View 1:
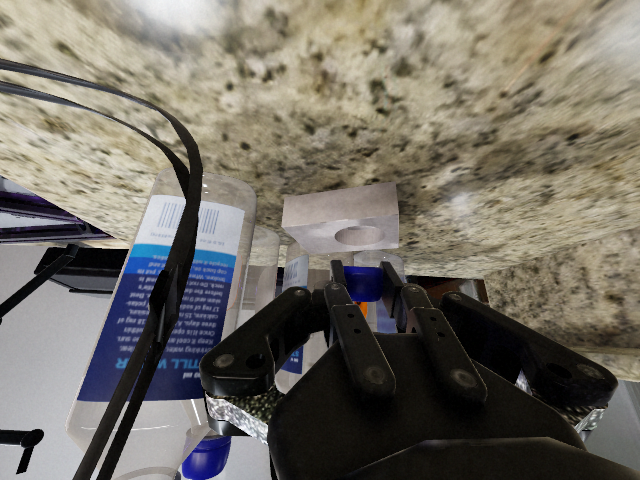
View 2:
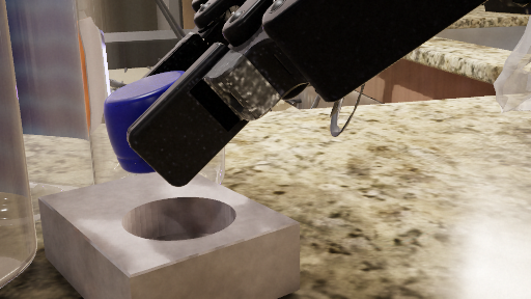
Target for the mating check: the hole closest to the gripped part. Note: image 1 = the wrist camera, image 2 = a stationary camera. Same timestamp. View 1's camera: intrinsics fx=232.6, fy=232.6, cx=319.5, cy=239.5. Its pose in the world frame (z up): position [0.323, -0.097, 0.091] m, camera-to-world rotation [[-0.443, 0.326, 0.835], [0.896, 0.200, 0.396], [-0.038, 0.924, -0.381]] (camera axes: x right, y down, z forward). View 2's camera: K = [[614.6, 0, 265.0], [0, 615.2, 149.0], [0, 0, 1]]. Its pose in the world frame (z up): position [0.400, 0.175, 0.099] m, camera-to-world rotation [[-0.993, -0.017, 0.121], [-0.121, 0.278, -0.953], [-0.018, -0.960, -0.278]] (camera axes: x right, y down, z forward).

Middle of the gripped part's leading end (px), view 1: (360, 266)
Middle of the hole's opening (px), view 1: (359, 236)
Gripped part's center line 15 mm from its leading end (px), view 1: (360, 288)
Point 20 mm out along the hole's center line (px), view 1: (360, 263)
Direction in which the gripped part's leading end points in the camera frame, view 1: [0.04, -0.99, 0.10]
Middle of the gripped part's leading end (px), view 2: (169, 152)
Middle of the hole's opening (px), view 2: (179, 216)
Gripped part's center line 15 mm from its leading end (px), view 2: (153, 108)
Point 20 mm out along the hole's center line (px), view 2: (175, 157)
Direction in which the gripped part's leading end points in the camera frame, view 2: [0.28, 0.89, 0.35]
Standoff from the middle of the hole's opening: 22 mm
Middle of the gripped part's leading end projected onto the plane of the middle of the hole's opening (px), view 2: (174, 218)
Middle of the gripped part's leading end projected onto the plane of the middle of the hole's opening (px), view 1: (359, 237)
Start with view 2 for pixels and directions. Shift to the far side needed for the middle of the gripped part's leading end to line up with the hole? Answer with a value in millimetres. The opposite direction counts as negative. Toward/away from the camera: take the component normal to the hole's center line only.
1
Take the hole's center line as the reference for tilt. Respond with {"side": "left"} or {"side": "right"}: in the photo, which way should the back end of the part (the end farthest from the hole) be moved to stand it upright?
{"side": "right"}
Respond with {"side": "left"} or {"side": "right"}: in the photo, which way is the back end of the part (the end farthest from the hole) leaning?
{"side": "left"}
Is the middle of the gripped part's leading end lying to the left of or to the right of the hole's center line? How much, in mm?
2 mm left
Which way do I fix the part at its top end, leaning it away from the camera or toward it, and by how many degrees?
Away from the camera, 3°
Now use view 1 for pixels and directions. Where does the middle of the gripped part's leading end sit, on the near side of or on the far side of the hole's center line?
Far side
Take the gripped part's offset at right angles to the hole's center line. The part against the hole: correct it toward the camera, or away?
toward the camera
